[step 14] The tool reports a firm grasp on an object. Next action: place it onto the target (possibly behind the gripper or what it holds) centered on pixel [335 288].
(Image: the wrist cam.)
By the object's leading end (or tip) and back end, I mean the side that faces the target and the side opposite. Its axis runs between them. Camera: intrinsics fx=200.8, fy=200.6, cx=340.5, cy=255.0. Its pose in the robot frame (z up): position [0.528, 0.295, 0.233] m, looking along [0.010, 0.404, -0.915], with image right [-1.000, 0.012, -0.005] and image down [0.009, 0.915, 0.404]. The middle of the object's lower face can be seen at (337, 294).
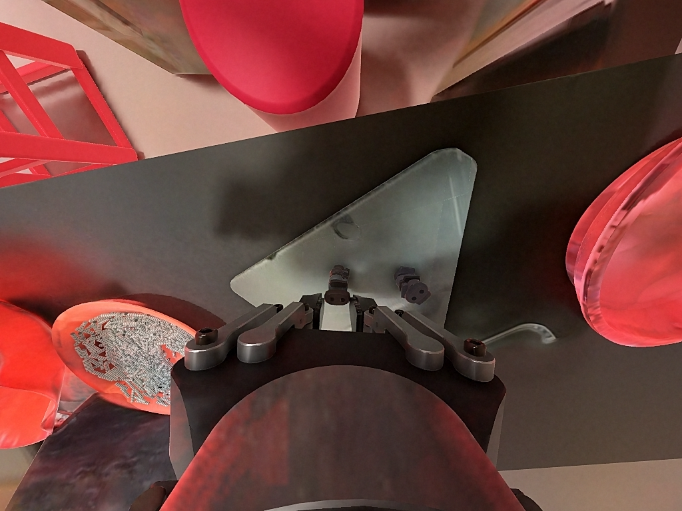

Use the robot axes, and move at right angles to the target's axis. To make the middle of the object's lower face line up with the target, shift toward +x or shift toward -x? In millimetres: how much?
1.9 mm +x
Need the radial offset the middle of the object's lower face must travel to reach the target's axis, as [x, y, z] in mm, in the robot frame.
[1.9, -0.4, 0.0]
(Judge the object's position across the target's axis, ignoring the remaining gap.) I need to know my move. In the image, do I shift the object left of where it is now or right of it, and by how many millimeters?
Left of it, 1.9 mm
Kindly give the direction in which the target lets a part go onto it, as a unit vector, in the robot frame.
[0.00, 0.00, -1.00]
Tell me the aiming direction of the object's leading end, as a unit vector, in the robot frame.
[0.02, -0.03, -1.00]
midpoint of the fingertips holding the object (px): (337, 297)
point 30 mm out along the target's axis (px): (334, 309)
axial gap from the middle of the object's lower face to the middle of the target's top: 9.6 mm
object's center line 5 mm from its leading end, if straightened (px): (337, 297)
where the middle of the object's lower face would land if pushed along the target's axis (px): (337, 288)
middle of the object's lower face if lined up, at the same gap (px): (335, 294)
